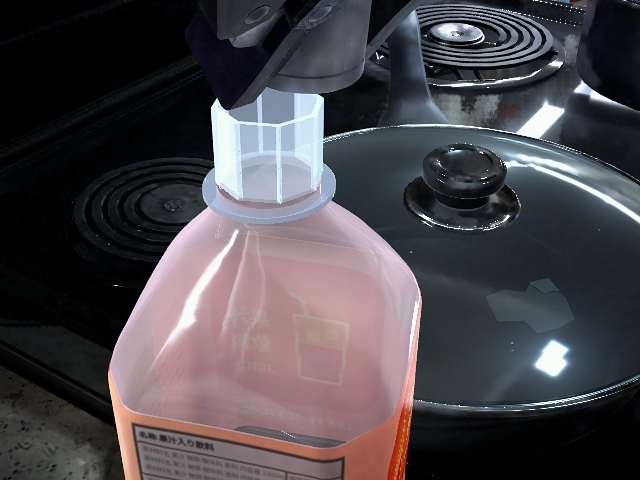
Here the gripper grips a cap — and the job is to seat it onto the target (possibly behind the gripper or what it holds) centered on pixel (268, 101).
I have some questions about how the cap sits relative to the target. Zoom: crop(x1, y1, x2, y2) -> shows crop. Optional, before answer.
crop(90, 0, 400, 310)
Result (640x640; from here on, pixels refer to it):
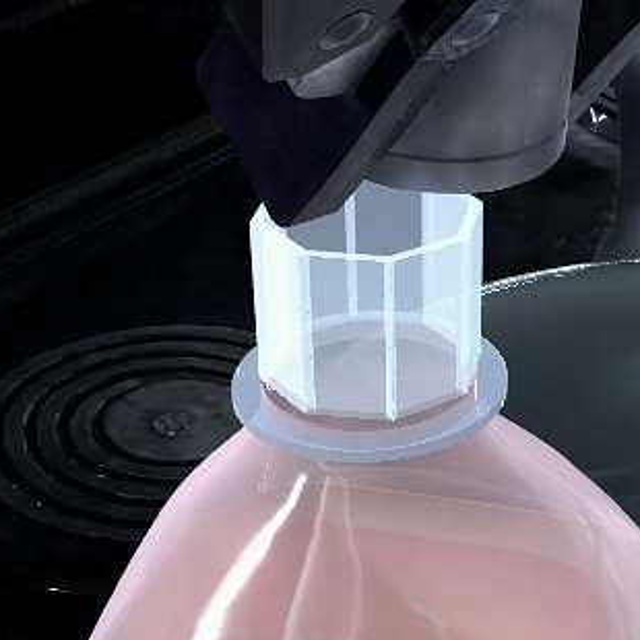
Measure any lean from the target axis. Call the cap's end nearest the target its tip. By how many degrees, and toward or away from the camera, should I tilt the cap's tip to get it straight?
6 degrees, toward the camera.
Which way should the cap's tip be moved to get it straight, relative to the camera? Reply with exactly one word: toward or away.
toward
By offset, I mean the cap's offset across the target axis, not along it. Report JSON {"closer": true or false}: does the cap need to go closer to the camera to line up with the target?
{"closer": true}
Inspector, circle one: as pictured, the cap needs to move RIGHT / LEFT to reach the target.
Left
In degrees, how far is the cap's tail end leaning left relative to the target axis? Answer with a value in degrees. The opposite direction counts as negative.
-6
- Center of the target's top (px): (367, 210)
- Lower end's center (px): (430, 128)
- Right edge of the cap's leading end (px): (566, 140)
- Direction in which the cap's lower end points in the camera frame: [-0.12, 0.76, 0.64]
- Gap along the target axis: 6 mm
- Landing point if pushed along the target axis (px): (430, 176)
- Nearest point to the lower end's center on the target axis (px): (366, 160)
